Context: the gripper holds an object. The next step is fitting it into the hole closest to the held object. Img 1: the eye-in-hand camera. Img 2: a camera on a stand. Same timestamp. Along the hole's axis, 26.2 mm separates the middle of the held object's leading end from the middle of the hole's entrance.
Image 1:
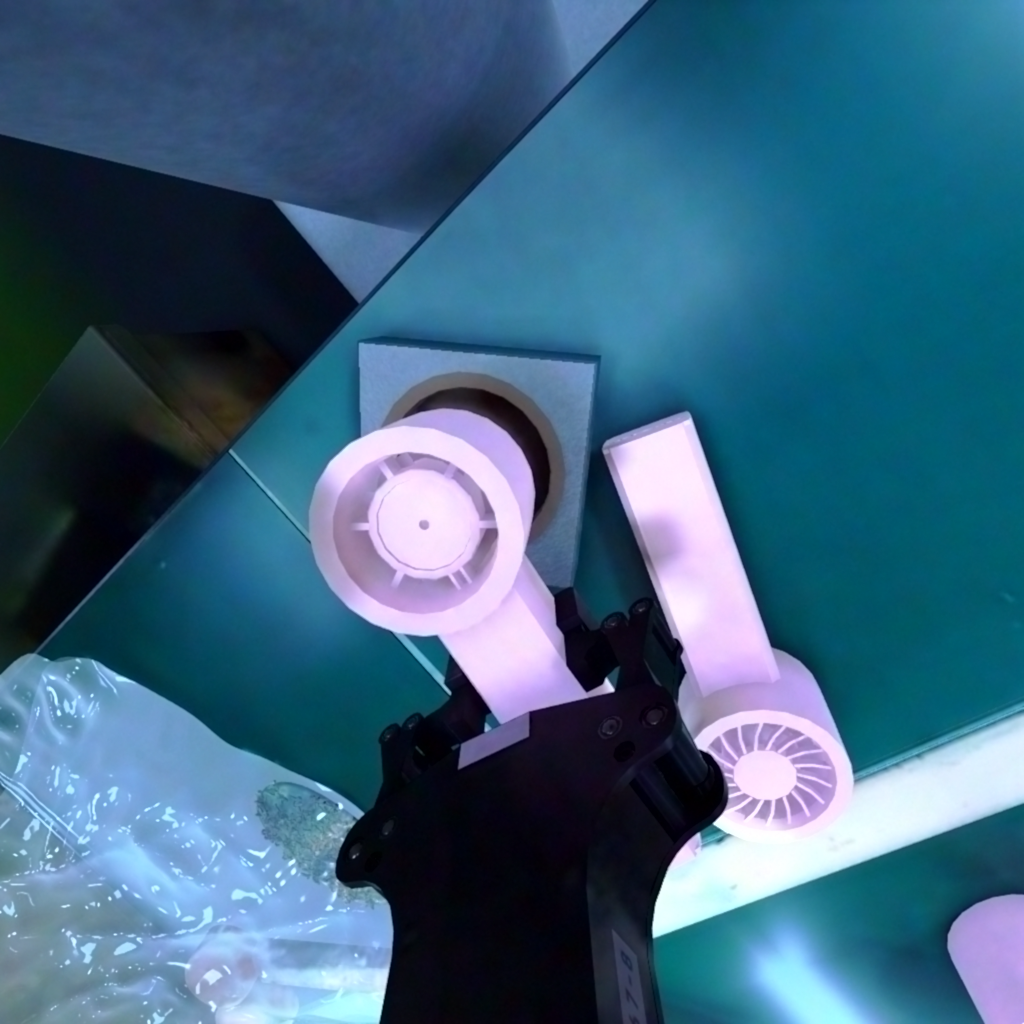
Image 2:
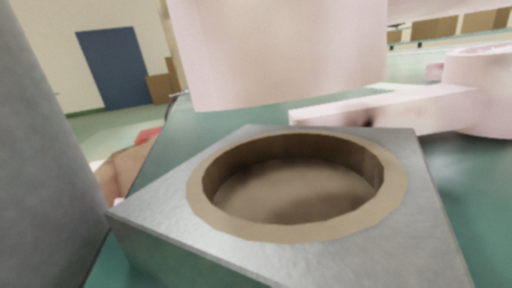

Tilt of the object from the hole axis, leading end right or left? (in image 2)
right
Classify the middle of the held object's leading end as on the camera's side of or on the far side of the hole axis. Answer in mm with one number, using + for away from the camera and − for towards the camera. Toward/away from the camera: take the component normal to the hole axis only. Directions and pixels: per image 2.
0.3
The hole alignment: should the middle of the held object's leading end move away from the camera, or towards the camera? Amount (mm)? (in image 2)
0.3 mm towards
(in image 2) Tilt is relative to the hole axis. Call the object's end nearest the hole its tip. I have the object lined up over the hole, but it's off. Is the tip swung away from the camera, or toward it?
Toward the camera.
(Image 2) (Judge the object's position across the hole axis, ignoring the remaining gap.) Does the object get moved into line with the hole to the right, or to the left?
left
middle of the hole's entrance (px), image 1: [467, 471]
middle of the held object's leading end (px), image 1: [449, 494]
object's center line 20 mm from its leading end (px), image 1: [437, 509]
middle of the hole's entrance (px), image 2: [286, 162]
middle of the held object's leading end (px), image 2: [283, 94]
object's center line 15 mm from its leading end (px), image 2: [277, 46]
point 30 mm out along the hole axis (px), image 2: [278, 83]
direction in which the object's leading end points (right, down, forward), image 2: [0.17, 0.95, 0.26]
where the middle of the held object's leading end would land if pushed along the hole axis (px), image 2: [289, 162]
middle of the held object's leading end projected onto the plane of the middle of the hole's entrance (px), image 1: [469, 474]
